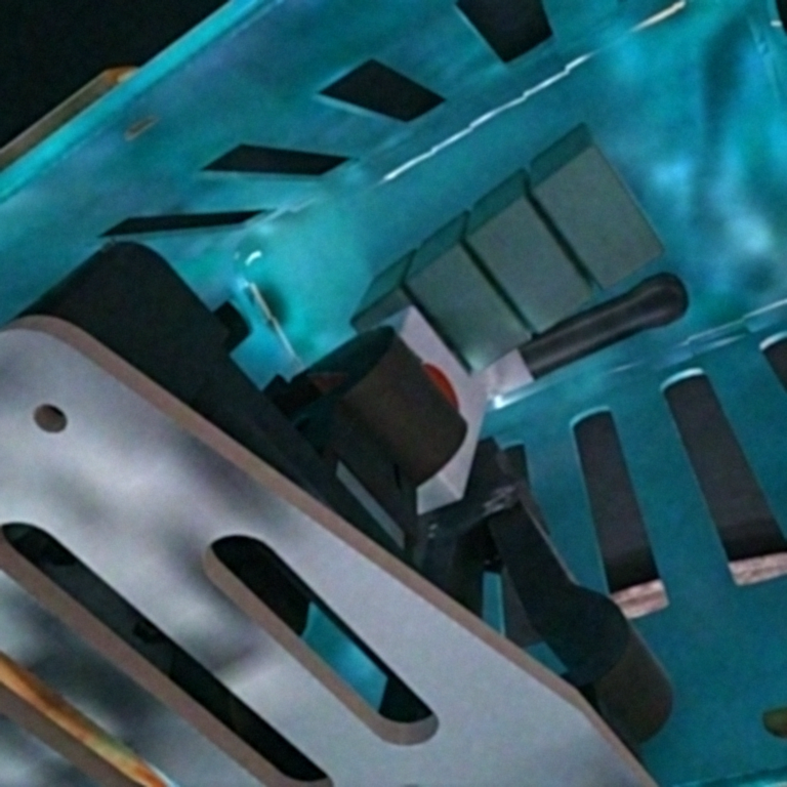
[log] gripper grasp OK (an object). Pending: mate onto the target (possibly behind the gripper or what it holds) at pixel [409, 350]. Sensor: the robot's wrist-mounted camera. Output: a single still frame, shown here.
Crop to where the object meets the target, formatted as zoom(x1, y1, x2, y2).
zoom(270, 250, 580, 560)
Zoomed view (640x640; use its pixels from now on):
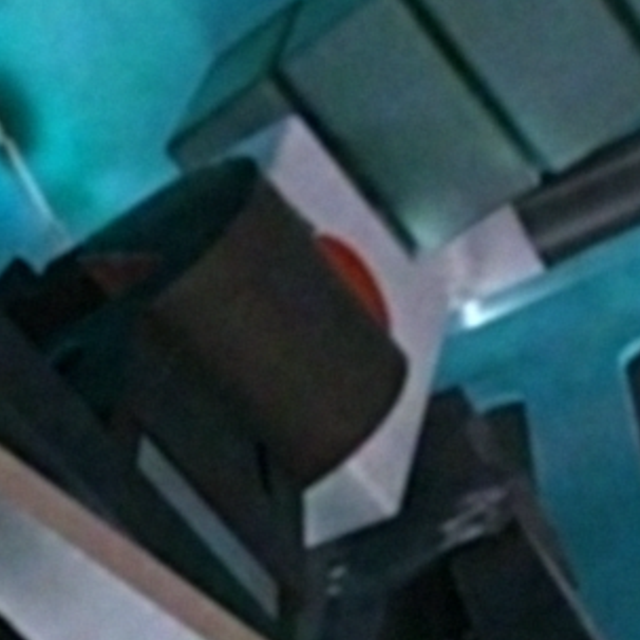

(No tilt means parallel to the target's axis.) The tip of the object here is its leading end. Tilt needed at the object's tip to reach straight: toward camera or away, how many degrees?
Away, 10°

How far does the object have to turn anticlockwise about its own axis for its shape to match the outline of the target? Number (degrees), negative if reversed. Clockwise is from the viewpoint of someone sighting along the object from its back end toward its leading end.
3

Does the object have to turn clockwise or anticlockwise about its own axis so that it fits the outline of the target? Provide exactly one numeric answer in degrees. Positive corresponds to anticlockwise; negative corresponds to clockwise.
3

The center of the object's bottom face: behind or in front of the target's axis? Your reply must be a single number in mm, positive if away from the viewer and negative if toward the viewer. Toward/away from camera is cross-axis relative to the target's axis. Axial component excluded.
-4.2

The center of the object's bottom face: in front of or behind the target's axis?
in front

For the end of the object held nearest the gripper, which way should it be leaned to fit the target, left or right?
right

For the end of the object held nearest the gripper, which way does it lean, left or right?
left
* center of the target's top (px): (288, 208)
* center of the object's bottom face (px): (315, 244)
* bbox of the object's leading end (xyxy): [177, 109, 452, 363]
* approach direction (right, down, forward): [0.16, -0.46, 0.87]
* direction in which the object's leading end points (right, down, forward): [0.25, -0.59, 0.77]
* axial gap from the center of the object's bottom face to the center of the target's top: 16.6 mm
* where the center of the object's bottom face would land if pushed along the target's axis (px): (330, 193)
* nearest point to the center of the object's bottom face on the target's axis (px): (271, 259)
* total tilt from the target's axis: 11°
